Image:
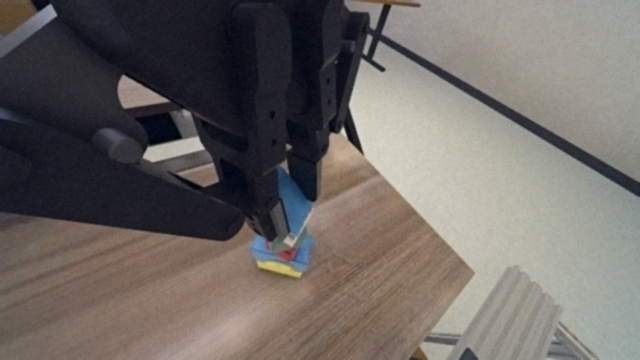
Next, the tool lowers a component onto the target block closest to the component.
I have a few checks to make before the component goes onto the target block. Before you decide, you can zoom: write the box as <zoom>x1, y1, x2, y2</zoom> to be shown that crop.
<zoom>220, 150, 340, 270</zoom>
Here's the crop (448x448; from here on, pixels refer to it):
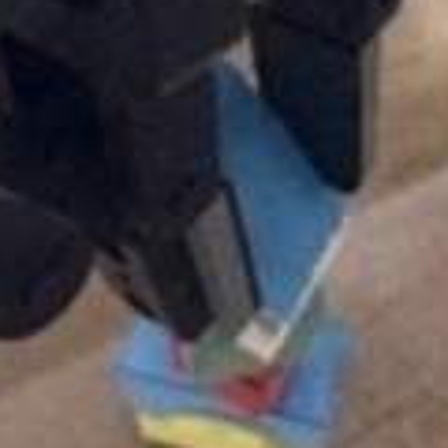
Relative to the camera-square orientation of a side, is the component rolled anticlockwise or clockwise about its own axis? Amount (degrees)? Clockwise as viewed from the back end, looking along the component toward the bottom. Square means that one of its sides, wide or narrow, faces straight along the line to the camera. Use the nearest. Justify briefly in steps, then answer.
Across its bottom, its midline runs from [186, 203] to [319, 259]
Square to the camera, that would run from [177, 226] to [324, 234]
So it's rolled about 22° clockwise
Final answer: clockwise, 22 degrees
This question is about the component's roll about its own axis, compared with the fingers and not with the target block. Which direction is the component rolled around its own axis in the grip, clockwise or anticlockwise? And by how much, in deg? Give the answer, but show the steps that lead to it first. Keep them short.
Across its bottom, its midline runs from [186, 203] to [319, 259]
Square in the fingers, that would run from [196, 191] to [311, 272]
So it's rolled about 13° anticlockwise
Final answer: anticlockwise, 13 degrees
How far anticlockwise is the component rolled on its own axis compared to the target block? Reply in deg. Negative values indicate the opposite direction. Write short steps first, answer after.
Across its bottom, its midline runs from [186, 203] to [319, 259]
Matched to the target block, that would run from [191, 196] to [315, 265]
So it's rolled about 6° anticlockwise
Final answer: +6
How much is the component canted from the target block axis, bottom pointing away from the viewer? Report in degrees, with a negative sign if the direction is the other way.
0
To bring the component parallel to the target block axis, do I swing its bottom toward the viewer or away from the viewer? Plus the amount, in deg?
0 degrees
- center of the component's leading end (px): [252, 230]
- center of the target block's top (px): [252, 236]
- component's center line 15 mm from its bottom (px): [255, 191]
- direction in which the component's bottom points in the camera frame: [-0.17, 0.60, 0.78]
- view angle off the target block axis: 27 degrees
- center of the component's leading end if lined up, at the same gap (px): [253, 229]
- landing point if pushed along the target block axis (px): [251, 238]
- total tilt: 0 degrees
